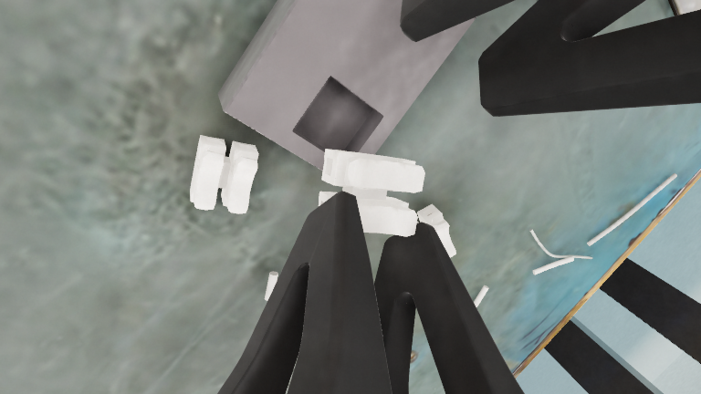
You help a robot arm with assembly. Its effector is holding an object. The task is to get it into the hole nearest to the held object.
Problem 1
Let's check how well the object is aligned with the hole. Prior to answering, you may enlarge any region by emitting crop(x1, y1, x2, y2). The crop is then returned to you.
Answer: crop(210, 20, 450, 260)
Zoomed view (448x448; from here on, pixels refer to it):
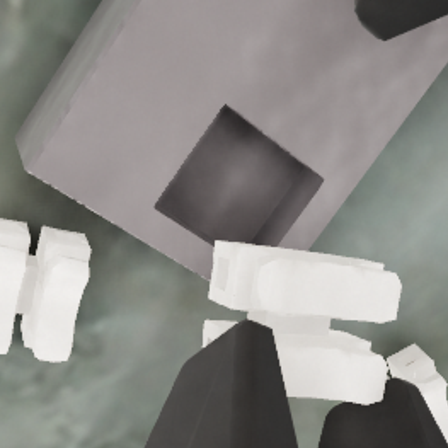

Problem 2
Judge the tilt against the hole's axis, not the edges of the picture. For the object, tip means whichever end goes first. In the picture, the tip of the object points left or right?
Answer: left

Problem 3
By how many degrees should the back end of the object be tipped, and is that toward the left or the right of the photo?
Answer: 5°, toward the left.

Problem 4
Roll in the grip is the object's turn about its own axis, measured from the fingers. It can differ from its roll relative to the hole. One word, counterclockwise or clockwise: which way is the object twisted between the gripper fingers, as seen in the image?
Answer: counterclockwise

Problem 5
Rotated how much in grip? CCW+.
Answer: +15°

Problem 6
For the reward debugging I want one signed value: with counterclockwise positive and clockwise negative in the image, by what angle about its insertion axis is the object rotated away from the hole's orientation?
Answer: 24°

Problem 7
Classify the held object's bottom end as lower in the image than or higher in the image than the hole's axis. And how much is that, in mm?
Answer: 7.4 mm lower

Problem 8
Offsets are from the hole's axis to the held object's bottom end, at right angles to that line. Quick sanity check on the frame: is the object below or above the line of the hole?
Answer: Below

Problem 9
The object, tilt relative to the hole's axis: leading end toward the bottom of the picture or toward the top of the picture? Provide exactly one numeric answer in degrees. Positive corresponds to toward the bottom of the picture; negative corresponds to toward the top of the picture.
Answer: 15

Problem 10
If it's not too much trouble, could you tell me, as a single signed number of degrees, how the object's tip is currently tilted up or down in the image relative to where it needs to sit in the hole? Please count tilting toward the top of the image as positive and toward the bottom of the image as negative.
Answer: -15°
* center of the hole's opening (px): (241, 193)
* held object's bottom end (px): (275, 315)
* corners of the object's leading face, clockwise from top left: (214, 239), (351, 256), (331, 383), (195, 376)
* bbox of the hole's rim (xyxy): [152, 102, 325, 274]
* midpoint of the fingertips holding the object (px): (302, 370)
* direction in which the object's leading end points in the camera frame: [-0.41, -0.18, 0.89]

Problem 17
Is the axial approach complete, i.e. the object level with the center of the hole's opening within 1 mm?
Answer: no
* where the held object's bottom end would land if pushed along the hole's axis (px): (214, 242)
